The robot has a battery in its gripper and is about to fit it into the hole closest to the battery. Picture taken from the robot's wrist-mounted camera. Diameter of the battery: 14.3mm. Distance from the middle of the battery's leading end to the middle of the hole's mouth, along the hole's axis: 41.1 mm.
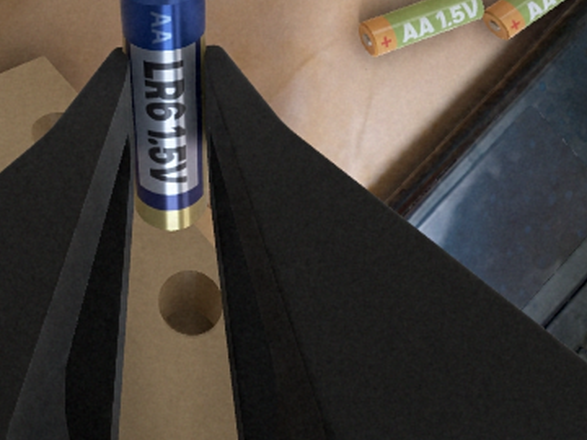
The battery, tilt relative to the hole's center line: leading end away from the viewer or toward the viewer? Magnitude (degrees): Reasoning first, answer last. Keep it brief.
Leading end at (171, 202)
30 mm back along its center line: (166, 78)
If it were straight, that would be at (177, 81)
The difference has a component of 2.3 px away from the viewer
At about 3.84 px/mm, that's 2.3 / 3.84 = 0.6 mm
Its rear end leans asin(0.6 / 30) = 1° that way, so its leading end points toward the viewer
Final answer: Toward, 1°
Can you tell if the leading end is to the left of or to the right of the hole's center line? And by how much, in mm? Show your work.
Leading end at (171, 202), hole at (190, 301)
Gap along the axis ≈ 41.1 mm
Pushed straight in, it lands at (165, 334)
Its miss has a component of 23.2 px to the left
Scale that way ≈ 4.4 px/mm
Offset = 23.2 / 4.4 = 5.3 mm
Final answer: Left, 5.3 mm
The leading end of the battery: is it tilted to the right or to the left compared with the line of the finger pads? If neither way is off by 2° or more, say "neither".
neither
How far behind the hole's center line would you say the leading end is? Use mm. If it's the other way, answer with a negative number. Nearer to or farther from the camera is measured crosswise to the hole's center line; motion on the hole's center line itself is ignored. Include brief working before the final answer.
Leading end at (171, 202), hole at (190, 301)
Gap along the axis ≈ 41.1 mm
Pushed straight in, it lands at (165, 334)
Its miss has a component of 35.1 px toward the viewer
Scale that way ≈ 4.49 px/mm
Offset = 35.1 / 4.49 = 7.8 mm
Final answer: -7.8
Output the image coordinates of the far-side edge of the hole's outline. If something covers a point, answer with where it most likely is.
(191, 270)
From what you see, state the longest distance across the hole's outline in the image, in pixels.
67 px
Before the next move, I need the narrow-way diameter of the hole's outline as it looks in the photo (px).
63 px
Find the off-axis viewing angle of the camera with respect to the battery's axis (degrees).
41°
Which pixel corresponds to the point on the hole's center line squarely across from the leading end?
(199, 172)
